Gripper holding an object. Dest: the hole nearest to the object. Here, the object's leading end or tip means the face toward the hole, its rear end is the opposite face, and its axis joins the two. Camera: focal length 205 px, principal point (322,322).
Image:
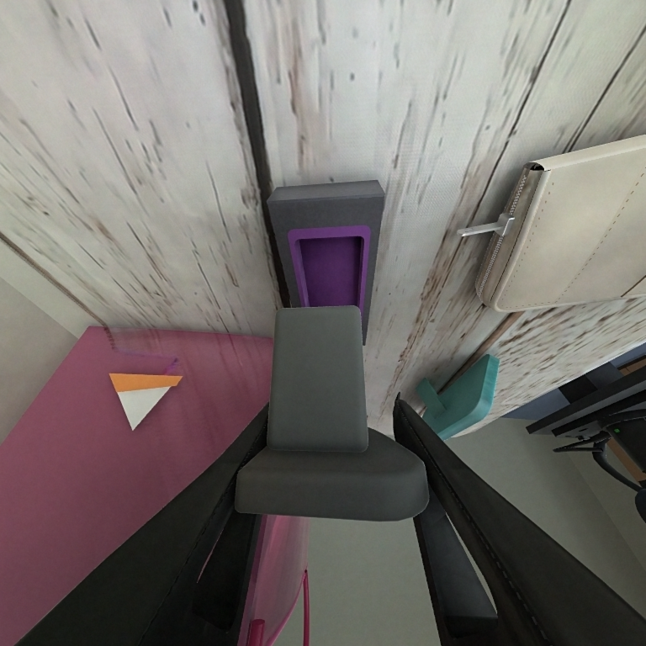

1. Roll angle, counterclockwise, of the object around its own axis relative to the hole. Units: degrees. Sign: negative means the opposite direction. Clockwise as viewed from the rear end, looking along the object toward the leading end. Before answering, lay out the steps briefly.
Across its leading end, its midline runs from (294,328) to (355,327)
Matched to the hole, that would run from (294,328) to (354,327)
So it's rolled about 1° counterclockwise
Answer: +1

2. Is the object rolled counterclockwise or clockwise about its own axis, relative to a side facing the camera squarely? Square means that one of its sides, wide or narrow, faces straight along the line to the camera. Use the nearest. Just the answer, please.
Counterclockwise

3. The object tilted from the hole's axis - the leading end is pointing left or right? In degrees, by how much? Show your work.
Leading end at (324,327)
50 mm back along its center line: (324,426)
If it were straight, that would be at (319,422)
The difference has a component of 5.5 px right
At about 2.26 px/mm, that's 5.5 / 2.26 = 2.4 mm
Its rear end leans asin(2.4 / 50) = 3° that way, so its leading end points left
Answer: Left, 3°

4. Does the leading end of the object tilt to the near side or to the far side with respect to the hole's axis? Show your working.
If it were straight, the object would be seen about 48° from end-on
It's seen about 75° from end-on
Its rear end leans 75 - 48 = 27° to the far side, so its leading end points to the near side
Answer: Near side

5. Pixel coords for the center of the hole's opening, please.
(331,291)

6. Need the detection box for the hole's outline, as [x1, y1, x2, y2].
[293, 235, 364, 328]

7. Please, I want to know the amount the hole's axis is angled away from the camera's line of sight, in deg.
38°

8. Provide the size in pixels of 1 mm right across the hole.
1.5

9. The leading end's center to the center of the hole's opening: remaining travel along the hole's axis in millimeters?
32.7 mm

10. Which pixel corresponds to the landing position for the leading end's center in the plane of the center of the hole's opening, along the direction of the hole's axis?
(326,291)
